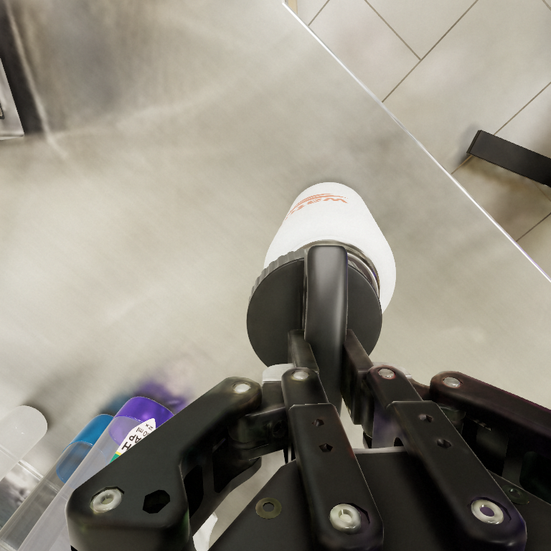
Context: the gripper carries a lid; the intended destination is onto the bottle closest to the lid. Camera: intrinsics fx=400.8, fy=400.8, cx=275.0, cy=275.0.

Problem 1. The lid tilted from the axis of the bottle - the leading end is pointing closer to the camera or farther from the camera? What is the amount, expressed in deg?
farther, 3°
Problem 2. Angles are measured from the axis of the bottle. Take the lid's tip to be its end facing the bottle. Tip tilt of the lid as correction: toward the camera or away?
As correction, the tip should be tilted 3° toward the camera.
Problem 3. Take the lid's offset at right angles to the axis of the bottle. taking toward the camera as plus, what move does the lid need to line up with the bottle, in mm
-1 mm
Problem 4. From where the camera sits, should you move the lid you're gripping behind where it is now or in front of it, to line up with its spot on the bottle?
Behind
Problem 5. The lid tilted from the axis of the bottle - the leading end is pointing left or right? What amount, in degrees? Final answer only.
left, 7°
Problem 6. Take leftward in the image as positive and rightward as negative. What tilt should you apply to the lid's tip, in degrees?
-7°
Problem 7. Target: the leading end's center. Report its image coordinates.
(310, 309)
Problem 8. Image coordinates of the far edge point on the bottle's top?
(325, 342)
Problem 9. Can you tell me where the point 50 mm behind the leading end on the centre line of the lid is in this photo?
(321, 350)
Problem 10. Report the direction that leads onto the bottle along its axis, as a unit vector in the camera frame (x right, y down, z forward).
[0.12, -0.32, 0.94]
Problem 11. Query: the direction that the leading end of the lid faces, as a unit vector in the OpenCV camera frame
[-0.01, -0.27, 0.96]
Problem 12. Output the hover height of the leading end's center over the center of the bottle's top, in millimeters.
22 mm
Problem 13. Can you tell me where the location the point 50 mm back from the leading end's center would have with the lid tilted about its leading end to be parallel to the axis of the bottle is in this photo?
(306, 355)
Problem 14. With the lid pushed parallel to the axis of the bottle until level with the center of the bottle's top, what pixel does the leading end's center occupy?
(312, 294)
